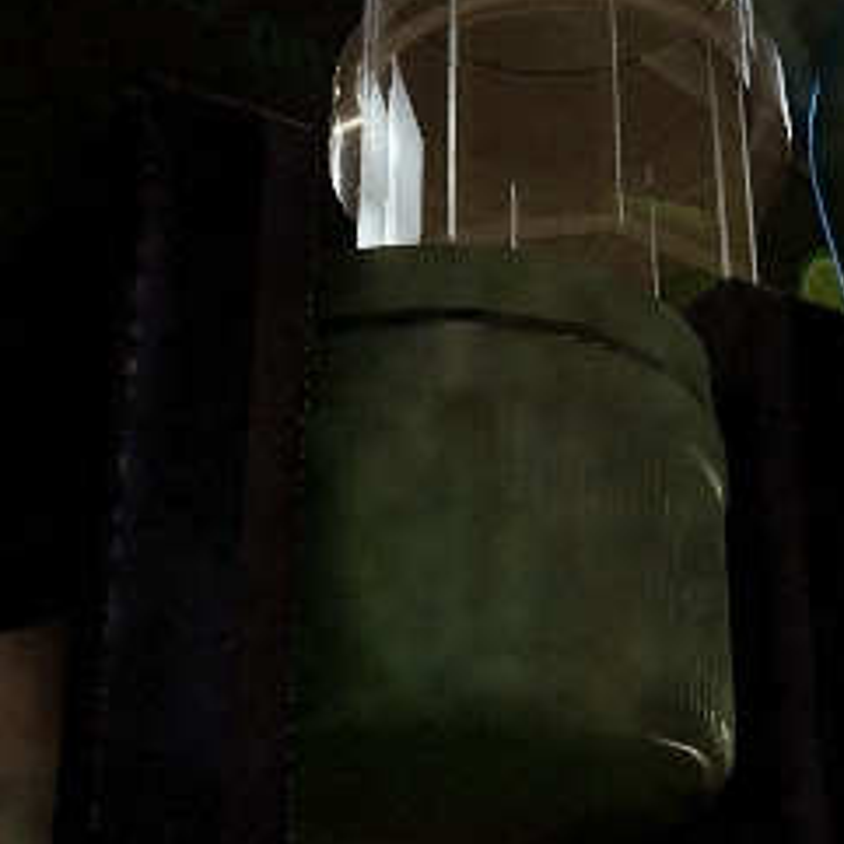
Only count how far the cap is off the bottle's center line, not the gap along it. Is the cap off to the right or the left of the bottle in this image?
The left

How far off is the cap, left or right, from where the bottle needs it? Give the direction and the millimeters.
5.9 mm left

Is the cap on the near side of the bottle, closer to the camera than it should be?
Yes

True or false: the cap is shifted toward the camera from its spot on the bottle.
True

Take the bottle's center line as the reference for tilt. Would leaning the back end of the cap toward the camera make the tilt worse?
No
